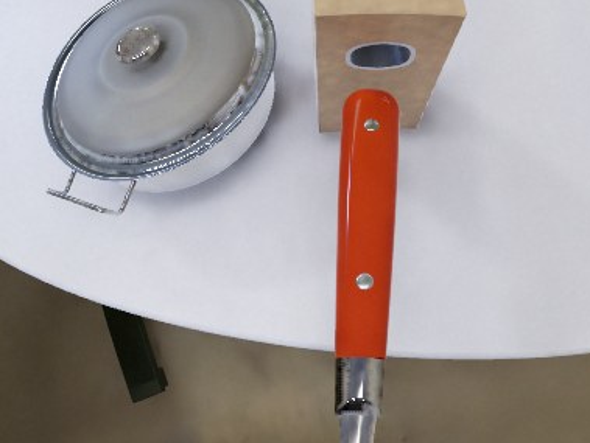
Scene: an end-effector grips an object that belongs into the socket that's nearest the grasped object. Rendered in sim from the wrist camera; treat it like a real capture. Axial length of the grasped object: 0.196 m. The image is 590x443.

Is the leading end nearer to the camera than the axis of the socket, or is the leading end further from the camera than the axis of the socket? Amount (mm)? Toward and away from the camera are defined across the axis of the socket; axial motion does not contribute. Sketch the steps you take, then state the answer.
Leading end at [371, 92], socket at [380, 56]
Gap along the axis ≈ 11.7 mm
Pushed straight in, it lands at [368, 64]
Its miss has a component of 6.5 px further from the camera
Scale that way ≈ 1.55 px/mm
Offset = 6.5 / 1.55 = 4.2 mm
Answer: 4.2 mm further
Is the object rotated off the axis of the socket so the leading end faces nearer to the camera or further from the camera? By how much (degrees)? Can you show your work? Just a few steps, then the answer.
If it were straight, the object would be seen about 61° from end-on
It's seen about 50° from end-on
Its back end leans 61 - 50 = 11° nearer to the camera, so its leading end points further from the camera
Answer: 11° further
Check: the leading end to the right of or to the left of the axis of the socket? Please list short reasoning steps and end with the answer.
Leading end at [371, 92], socket at [380, 56]
Gap along the axis ≈ 11.7 mm
Pushed straight in, it lands at [368, 64]
Its miss has a component of 13.1 px to the left
Scale that way ≈ 3.14 px/mm
Offset = 13.1 / 3.14 = 4.2 mm
Answer: left
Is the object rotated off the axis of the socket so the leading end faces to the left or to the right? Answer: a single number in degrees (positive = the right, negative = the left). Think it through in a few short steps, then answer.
Leading end at [371, 92]
50 mm back along its center line: [366, 228]
If it were straight, that would be at [387, 237]
The difference has a component of 19.7 px to the left
At about 3.47 px/mm, that's 19.7 / 3.47 = 5.7 mm
Its back end leans asin(5.7 / 50) = 7° that way, so its leading end points to the right
Answer: 7
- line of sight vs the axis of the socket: 57°
